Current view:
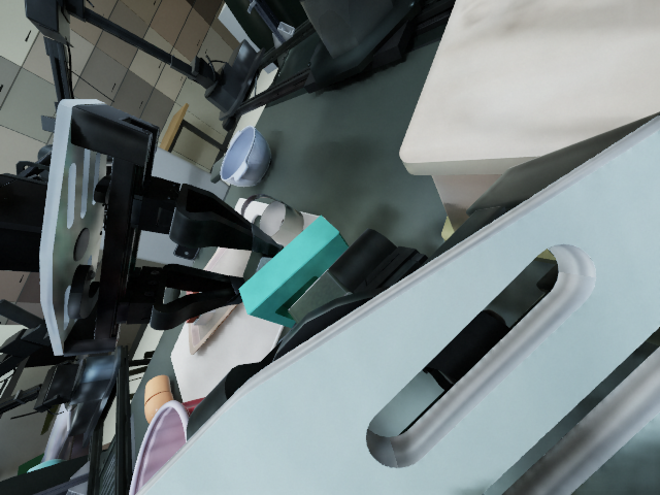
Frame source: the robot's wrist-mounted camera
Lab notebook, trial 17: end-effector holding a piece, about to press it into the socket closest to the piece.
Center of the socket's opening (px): x=308, y=301
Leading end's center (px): x=316, y=291
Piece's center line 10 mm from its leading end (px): x=325, y=301
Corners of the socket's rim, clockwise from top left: x=273, y=312, x=314, y=275, x=336, y=292, x=302, y=323
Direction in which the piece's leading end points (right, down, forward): [-0.65, -0.62, 0.43]
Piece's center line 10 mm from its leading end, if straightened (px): x=323, y=301
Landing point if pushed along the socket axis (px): x=311, y=283
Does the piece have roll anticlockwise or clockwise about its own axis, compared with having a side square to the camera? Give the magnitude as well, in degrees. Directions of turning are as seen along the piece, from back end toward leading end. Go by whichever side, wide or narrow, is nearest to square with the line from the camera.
12 degrees anticlockwise
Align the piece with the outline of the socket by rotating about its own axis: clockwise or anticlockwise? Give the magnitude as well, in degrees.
3 degrees clockwise
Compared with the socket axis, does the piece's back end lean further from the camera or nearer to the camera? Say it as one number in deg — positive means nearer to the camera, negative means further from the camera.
-13
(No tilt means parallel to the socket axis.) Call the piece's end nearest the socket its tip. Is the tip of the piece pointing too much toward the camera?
Yes
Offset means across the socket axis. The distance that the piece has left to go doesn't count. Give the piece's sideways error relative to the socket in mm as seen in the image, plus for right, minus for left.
+9.3 mm
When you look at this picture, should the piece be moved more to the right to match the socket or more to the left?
left
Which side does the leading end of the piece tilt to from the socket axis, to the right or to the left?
Left
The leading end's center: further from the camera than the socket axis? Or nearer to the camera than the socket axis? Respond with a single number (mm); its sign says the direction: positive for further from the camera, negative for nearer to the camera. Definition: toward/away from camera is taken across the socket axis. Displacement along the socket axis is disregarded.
-18.1
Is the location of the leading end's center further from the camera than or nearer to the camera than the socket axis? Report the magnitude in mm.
18.1 mm nearer
